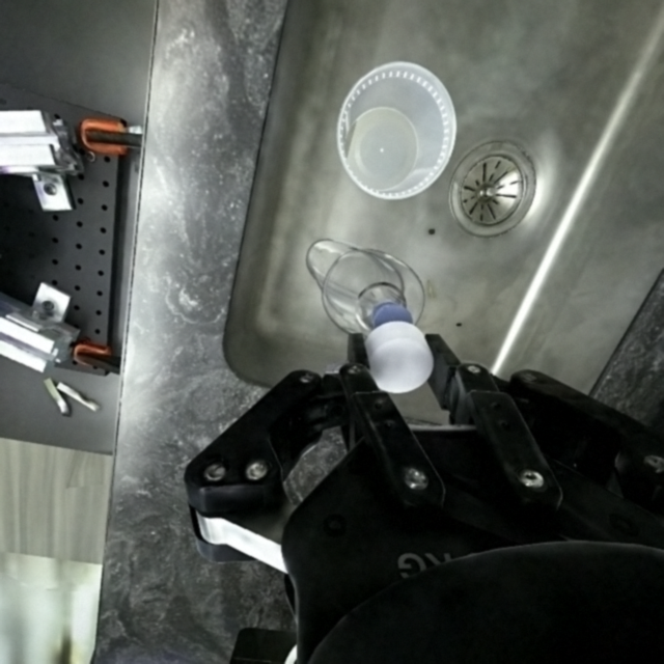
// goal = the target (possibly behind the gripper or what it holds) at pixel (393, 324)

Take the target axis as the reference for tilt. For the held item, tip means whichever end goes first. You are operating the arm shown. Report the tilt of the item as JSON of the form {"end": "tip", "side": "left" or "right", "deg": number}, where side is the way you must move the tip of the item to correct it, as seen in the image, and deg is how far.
{"end": "tip", "side": "left", "deg": 3}
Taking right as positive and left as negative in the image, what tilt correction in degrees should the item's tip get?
-3°
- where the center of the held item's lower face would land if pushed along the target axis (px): (392, 345)
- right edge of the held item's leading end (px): (425, 348)
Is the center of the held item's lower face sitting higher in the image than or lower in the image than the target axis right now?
lower
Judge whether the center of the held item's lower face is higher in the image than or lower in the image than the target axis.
lower
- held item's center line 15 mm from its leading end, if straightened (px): (402, 360)
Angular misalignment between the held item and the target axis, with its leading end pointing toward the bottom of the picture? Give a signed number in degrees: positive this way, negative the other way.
-10
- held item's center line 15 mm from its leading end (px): (399, 365)
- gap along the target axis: 5 mm
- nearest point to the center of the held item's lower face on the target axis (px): (395, 327)
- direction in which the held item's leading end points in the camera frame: [0.00, -0.49, 0.87]
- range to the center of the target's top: 17.1 cm
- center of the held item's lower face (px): (394, 348)
